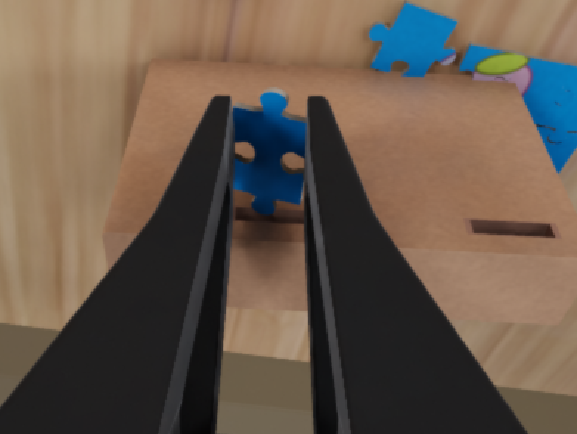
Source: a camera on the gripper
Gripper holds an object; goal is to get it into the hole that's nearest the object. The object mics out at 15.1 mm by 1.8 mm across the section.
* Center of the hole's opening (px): x=275, y=215
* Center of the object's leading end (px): x=263, y=211
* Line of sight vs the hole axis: 45°
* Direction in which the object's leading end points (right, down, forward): [-0.06, 0.74, 0.67]
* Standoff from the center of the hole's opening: 1 mm
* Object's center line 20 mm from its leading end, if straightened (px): x=269, y=136
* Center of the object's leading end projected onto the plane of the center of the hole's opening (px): x=263, y=215
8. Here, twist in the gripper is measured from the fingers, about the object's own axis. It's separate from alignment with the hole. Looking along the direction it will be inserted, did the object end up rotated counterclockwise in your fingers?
No
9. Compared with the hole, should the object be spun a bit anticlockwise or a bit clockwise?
anticlockwise
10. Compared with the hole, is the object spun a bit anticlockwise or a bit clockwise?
clockwise
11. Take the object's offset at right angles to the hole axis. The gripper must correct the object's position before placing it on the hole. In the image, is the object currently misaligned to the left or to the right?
To the left
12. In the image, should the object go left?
No
